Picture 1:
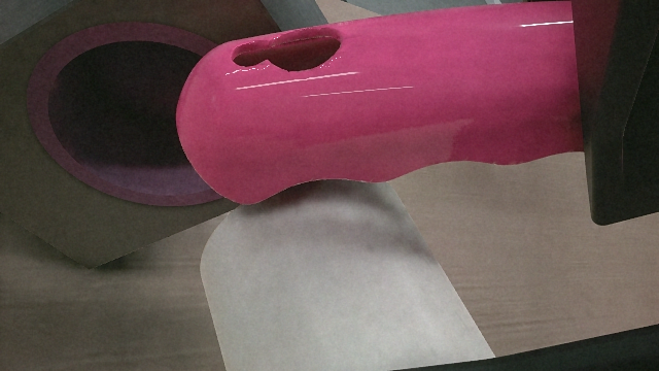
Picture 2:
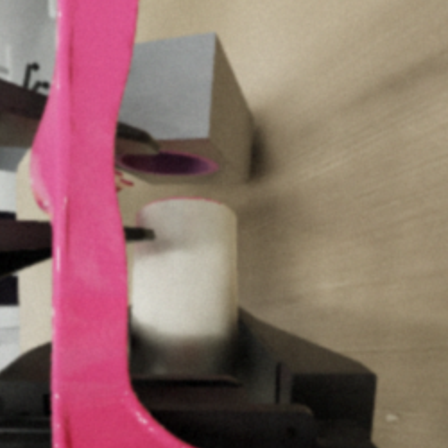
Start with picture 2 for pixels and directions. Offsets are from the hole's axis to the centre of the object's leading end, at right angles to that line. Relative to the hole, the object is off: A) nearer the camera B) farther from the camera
A
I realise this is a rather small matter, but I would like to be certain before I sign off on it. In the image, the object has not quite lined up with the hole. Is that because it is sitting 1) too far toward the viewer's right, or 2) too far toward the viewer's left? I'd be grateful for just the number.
1
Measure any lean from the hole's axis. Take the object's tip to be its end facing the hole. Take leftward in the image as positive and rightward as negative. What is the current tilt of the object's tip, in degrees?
2°
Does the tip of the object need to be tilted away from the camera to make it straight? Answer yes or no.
no
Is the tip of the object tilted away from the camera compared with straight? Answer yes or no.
yes
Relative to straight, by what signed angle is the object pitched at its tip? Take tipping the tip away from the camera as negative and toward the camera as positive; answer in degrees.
-17°
